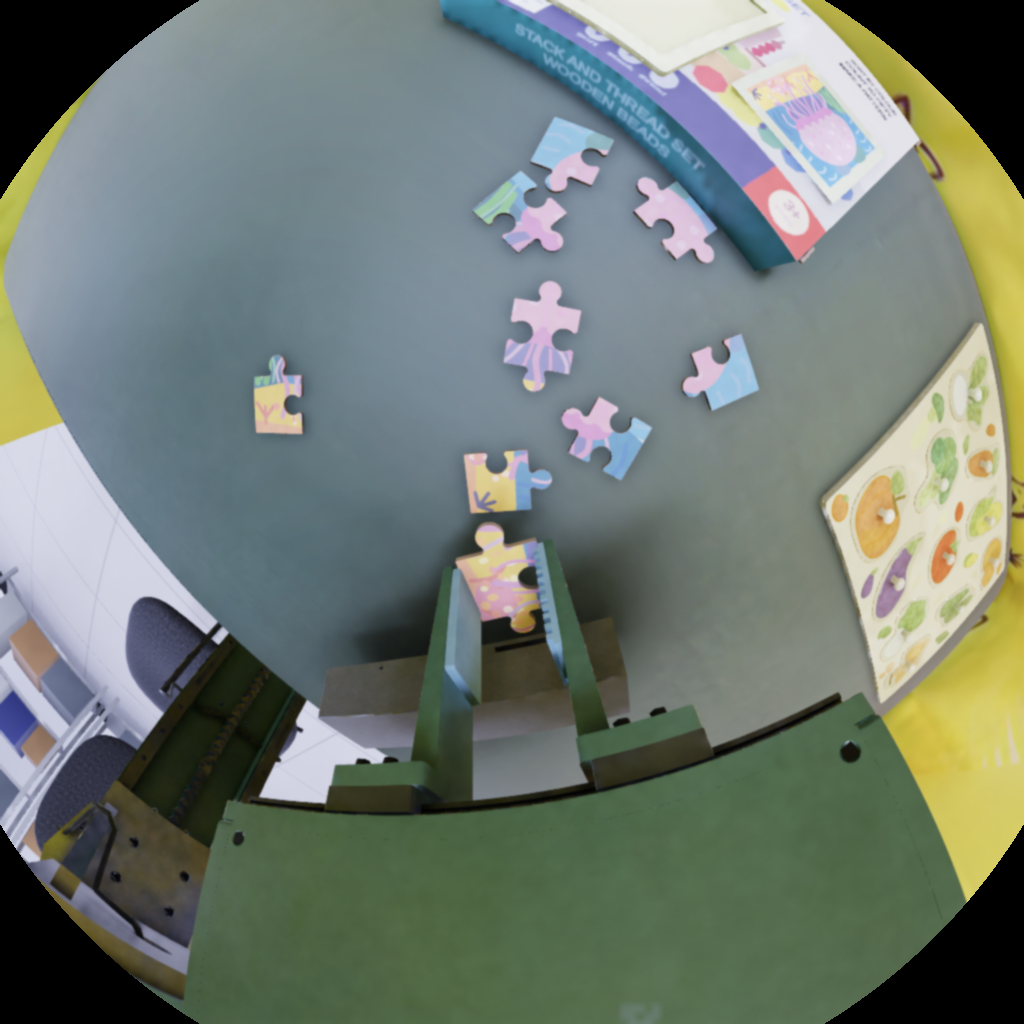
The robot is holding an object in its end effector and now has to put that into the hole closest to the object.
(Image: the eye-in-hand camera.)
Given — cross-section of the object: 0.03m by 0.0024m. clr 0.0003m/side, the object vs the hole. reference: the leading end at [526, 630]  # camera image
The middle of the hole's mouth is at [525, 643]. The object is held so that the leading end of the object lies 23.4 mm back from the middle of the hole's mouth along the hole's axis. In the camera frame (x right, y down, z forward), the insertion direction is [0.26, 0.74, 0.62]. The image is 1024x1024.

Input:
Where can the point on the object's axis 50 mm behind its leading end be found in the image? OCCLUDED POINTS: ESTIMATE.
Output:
[486, 527]
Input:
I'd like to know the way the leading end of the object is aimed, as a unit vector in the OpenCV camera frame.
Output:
[0.29, 0.86, 0.43]
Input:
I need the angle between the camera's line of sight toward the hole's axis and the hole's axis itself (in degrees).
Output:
34°
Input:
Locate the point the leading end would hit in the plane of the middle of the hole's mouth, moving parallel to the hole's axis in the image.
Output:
[538, 657]
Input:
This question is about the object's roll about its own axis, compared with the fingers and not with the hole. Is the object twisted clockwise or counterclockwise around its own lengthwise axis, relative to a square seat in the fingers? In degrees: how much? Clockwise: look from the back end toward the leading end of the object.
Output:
clockwise, 1°
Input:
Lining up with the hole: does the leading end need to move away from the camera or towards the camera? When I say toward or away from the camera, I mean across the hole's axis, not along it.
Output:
away
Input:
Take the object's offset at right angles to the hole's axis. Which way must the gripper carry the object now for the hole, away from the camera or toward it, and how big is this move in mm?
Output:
Away from the camera, 10 mm.
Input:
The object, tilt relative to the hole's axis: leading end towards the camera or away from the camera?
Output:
towards
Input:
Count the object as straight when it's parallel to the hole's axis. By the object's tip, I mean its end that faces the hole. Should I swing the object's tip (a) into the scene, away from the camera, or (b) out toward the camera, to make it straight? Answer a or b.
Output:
a
